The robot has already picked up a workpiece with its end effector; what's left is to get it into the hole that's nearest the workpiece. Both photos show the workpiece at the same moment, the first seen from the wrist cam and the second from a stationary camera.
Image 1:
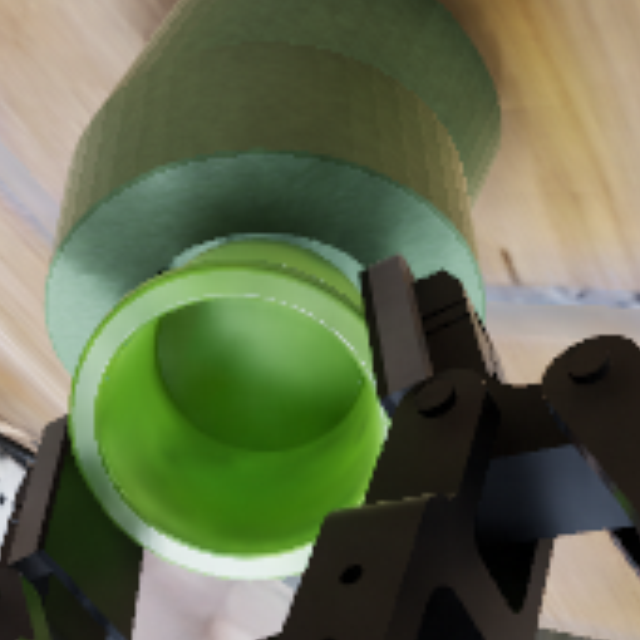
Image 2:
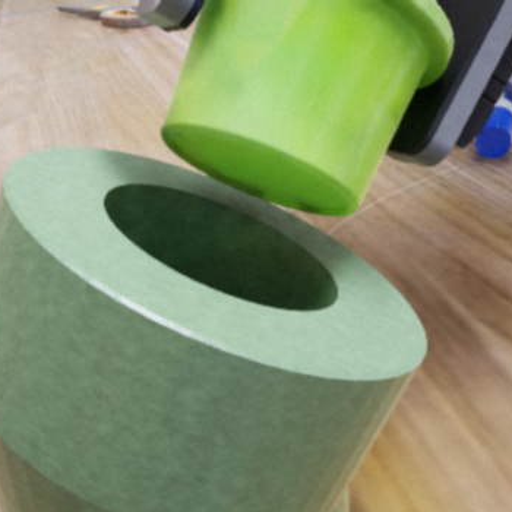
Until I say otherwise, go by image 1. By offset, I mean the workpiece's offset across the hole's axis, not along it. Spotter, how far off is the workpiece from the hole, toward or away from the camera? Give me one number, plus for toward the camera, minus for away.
+7.7 mm
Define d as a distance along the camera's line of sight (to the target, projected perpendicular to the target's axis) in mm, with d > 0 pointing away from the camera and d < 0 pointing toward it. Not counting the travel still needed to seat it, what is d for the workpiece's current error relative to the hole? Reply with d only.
-7.7
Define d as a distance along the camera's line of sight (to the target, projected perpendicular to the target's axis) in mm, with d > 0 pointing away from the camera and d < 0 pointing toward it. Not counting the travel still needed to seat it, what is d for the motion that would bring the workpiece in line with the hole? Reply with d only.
7.7
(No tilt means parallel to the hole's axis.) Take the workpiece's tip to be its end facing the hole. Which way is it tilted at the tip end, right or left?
right
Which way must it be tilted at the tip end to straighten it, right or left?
left
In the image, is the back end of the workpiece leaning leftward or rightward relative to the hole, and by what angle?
Leftward, 6°
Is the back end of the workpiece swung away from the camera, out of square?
No
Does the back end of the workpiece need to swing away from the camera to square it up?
Yes
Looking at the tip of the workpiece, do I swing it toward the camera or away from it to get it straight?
Toward
